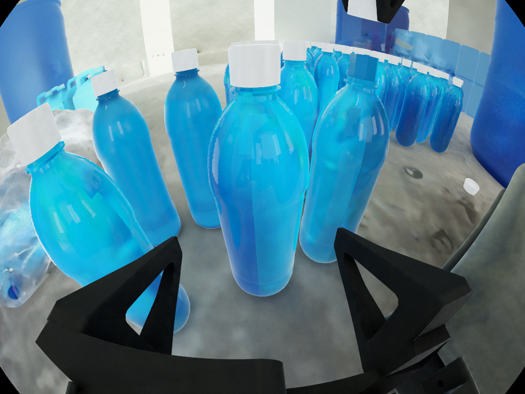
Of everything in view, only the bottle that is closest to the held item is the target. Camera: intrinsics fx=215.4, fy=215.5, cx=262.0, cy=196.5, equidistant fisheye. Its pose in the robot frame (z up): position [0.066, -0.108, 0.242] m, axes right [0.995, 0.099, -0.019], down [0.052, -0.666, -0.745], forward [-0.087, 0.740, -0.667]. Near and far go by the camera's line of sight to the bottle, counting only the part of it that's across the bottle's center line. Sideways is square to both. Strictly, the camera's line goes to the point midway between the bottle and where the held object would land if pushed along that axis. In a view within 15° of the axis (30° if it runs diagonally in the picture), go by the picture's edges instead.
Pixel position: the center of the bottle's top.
[364, 55]

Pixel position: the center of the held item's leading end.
[365, 17]

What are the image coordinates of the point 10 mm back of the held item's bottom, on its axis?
[367, 6]

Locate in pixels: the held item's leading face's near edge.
[365, 18]

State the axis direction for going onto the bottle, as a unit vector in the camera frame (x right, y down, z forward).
[0.02, 0.74, 0.67]

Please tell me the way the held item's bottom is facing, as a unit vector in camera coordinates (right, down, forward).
[0.04, 0.58, 0.82]

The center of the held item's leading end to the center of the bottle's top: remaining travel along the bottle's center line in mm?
34 mm

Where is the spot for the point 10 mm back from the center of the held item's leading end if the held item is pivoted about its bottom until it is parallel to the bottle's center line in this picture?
[366, 6]

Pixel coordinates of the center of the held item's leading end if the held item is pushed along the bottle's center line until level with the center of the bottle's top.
[362, 55]

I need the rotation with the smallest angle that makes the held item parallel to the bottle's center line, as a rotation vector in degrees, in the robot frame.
[-13, 0, 0]

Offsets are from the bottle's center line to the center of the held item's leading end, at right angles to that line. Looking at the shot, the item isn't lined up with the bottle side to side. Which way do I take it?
Right

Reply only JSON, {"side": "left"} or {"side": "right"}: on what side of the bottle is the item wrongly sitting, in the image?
{"side": "left"}

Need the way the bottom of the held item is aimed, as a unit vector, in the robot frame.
[0.00, 0.23, -0.97]

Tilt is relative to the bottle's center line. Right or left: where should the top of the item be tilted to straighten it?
left

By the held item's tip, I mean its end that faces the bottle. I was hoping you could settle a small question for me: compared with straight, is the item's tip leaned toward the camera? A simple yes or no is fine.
No

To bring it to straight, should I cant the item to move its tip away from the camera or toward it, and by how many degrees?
Tip toward the camera, 12°

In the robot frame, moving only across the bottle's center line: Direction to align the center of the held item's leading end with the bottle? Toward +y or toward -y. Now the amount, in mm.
Hard to tell from this view: probably between 2 mm -y and 9 mm +y. A closer look or another angle would help.

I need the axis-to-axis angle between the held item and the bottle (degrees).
13
